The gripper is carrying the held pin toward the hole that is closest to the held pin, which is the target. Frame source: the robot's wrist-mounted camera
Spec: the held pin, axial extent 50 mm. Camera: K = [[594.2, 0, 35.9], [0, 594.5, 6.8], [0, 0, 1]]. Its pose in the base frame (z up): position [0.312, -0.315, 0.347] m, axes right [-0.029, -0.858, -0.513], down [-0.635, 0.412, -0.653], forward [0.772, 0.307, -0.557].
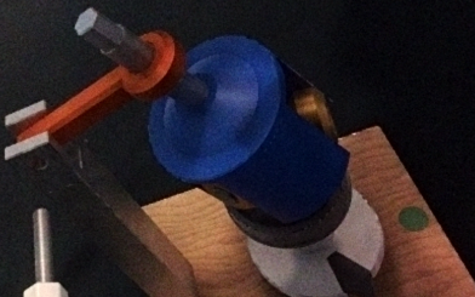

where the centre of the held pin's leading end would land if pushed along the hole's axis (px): (39, 152)
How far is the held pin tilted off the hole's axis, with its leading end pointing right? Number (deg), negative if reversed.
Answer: -1
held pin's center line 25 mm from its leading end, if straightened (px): (44, 280)
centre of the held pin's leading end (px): (41, 211)
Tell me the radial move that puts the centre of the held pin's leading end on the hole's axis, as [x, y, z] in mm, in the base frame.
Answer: [0.0, 3.9, -6.4]
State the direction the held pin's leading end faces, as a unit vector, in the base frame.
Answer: [1.00, 0.00, 0.02]
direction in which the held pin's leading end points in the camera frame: [-0.04, -0.64, 0.76]
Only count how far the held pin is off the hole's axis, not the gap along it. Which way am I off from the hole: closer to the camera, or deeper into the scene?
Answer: Closer to the camera.
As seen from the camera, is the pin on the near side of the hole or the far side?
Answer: near
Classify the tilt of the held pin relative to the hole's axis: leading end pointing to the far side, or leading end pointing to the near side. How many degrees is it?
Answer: near side, 1°
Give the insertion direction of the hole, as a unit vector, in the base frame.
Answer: [1.00, 0.00, 0.00]
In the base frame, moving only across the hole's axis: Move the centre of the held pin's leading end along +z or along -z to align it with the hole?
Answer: -z
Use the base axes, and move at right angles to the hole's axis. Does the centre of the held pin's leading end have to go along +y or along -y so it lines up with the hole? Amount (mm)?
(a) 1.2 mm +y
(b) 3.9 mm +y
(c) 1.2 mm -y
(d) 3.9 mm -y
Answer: b
